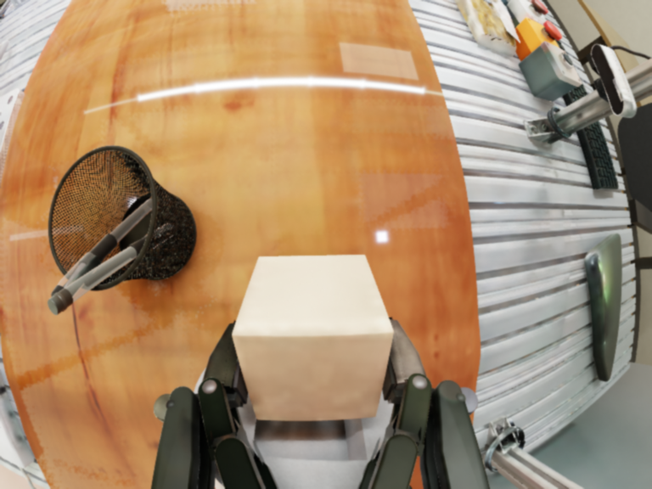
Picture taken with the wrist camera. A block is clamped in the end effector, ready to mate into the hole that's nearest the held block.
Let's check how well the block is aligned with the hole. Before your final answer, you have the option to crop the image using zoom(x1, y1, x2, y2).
zoom(180, 179, 490, 489)
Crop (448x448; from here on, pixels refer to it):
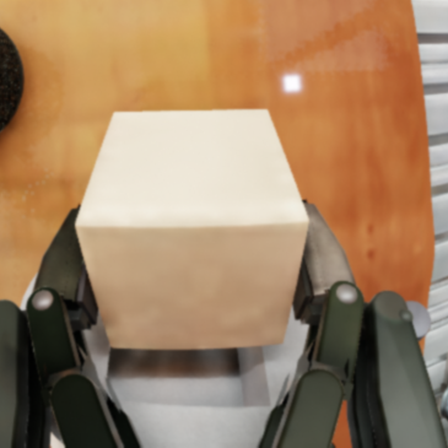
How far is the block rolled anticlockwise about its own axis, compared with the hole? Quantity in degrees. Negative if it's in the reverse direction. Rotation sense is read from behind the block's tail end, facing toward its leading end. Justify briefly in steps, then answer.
Across its leading end, its midline runs from (120, 280) to (269, 277)
Matched to the hole, that would run from (120, 281) to (269, 276)
So it's rolled about 1° clockwise
So: -1
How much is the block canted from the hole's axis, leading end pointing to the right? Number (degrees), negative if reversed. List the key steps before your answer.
Leading end at (195, 281)
50 mm back along its center line: (191, 178)
If it were straight, that would be at (226, 185)
The difference has a component of 35.3 px to the left
At about 3.2 px/mm, that's 35.3 / 3.2 = 11.0 mm
Its tail end leans asin(11.0 / 50) = 13° that way, so its leading end points to the right
So: 13
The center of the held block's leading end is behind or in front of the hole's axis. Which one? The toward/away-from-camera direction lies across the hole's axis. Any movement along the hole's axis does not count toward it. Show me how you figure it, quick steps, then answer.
Leading end at (195, 281), hole at (188, 332)
Gap along the axis ≈ 18.5 mm
Pushed straight in, it lands at (186, 306)
Its miss has a component of 24.0 px away from the viewer
Scale that way ≈ 1.96 px/mm
Offset = 24.0 / 1.96 = 12.2 mm
So: Behind
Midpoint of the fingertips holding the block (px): (192, 201)
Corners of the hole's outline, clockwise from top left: (120, 261), (250, 276), (271, 406), (104, 398)
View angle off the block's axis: 40 deg
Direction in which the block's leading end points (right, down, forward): [0.00, 0.91, 0.41]
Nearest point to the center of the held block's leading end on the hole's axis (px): (197, 308)
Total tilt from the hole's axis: 13 deg
